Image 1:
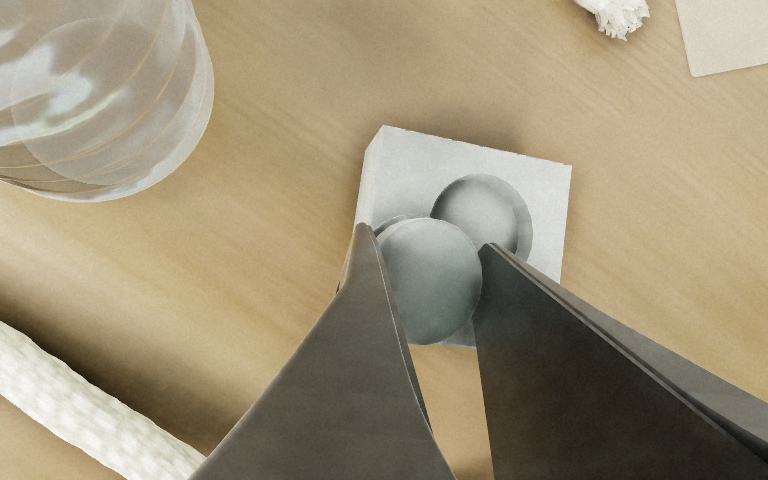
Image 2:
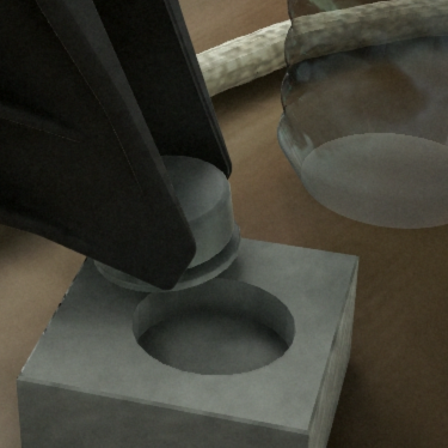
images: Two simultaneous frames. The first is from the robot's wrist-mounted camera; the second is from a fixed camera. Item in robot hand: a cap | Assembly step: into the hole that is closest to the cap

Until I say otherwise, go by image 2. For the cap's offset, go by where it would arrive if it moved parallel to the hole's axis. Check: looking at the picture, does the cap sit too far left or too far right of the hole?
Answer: Too far left
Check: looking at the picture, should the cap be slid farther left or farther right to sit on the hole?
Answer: Farther right
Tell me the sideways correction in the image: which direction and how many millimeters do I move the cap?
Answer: Right, 9.4 mm
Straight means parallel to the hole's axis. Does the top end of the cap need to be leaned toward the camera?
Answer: No
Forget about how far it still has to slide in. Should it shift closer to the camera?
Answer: Yes
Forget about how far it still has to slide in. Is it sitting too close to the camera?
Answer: No
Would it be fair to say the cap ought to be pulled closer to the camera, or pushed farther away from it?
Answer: pulled
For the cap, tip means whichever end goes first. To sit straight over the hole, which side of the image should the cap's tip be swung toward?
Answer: Left
